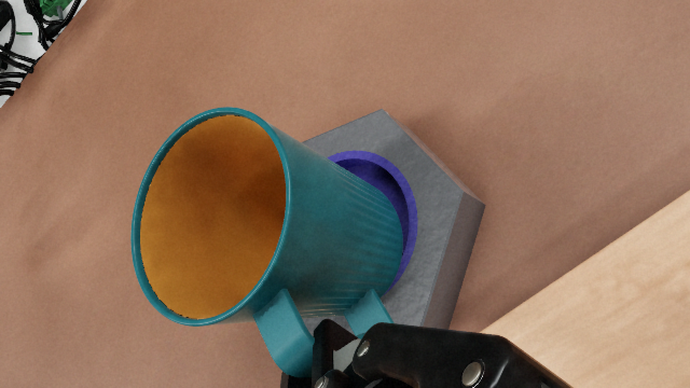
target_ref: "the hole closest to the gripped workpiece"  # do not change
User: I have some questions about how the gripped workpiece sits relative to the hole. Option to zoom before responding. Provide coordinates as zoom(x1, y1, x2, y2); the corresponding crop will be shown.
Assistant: zoom(160, 68, 480, 388)
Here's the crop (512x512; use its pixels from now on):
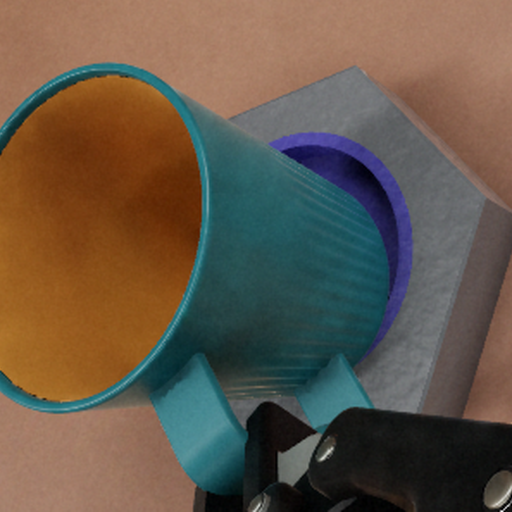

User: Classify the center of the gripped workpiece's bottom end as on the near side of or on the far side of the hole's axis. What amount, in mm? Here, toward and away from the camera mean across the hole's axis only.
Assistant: 3.6 mm to the near side

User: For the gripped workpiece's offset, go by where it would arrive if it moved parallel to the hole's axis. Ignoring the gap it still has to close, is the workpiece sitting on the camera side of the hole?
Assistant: Yes

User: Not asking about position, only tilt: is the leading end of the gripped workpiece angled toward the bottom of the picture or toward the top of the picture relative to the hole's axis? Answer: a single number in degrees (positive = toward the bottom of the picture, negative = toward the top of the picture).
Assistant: 0

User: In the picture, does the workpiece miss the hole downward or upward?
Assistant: It misses downward in the picture.

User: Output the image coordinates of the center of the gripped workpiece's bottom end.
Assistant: (295, 286)

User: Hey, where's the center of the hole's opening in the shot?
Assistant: (294, 256)

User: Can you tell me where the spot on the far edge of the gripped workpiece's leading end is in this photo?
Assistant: (215, 263)

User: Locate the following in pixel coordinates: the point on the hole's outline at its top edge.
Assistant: (325, 146)

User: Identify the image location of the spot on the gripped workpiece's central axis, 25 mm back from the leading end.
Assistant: (250, 275)

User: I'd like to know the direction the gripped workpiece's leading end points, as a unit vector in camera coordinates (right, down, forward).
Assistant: [0.53, 0.21, 0.82]

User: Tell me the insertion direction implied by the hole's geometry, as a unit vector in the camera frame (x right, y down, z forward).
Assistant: [0.53, 0.22, 0.82]

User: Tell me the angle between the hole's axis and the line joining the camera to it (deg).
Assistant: 34

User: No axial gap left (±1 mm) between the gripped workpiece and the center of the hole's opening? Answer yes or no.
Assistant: yes

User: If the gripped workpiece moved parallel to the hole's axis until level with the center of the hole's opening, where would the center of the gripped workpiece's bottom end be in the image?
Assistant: (295, 286)

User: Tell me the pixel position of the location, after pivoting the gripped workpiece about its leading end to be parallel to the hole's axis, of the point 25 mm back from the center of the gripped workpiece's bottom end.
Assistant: (250, 275)

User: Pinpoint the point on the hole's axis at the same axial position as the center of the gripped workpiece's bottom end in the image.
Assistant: (294, 256)

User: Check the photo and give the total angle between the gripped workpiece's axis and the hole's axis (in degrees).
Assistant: 0
